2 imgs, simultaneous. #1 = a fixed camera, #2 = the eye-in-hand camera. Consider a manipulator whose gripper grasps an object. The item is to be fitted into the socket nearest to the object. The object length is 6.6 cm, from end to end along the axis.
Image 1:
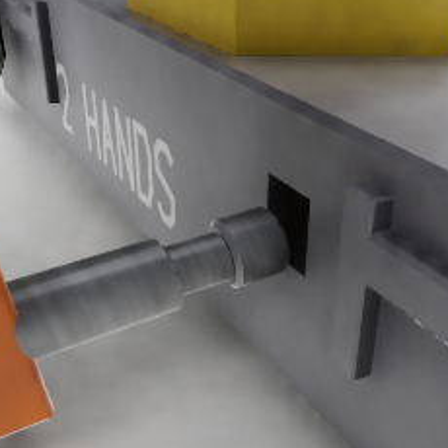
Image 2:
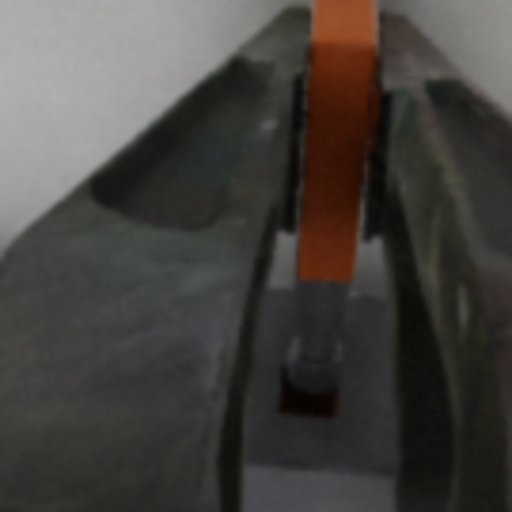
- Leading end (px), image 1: (274, 238)
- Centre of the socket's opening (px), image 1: (286, 224)
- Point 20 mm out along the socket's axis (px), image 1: (112, 252)
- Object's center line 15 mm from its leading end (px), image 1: (151, 278)
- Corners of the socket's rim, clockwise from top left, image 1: (268, 172), (310, 199), (305, 277), (266, 246)
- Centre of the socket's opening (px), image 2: (309, 391)
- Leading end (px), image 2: (313, 378)
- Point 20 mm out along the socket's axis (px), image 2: (319, 312)
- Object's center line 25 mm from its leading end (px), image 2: (323, 257)
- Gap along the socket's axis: 1.4 mm
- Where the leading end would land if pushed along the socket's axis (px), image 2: (313, 383)
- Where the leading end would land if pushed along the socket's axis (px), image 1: (284, 237)
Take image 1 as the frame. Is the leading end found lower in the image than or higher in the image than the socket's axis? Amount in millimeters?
1.4 mm lower
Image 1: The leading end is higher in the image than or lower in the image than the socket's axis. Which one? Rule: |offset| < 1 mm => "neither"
Lower
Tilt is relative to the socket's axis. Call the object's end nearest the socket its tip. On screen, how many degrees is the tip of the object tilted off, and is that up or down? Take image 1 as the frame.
7°, up
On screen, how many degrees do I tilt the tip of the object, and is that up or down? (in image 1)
7°, down
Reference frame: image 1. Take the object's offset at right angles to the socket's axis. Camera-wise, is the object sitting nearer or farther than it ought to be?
farther
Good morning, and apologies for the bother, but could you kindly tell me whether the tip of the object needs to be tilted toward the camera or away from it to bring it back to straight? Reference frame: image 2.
Away
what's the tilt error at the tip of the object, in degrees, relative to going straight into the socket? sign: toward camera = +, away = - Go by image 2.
+8°
